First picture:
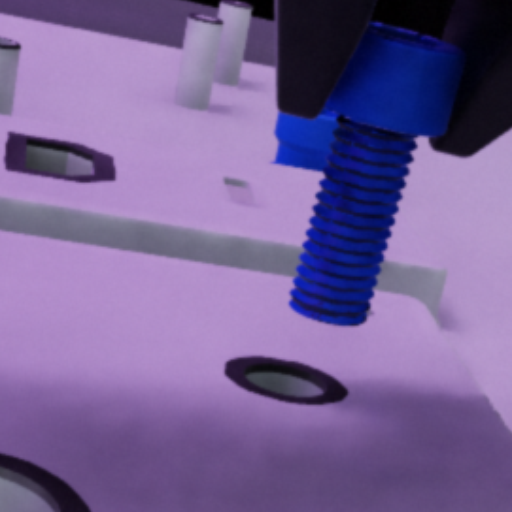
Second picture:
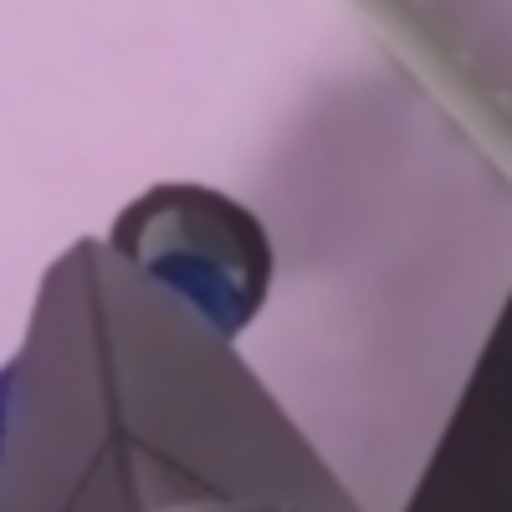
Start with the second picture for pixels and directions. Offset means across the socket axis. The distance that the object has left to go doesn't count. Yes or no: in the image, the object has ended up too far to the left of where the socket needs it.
No
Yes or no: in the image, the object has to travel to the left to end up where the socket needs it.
Yes
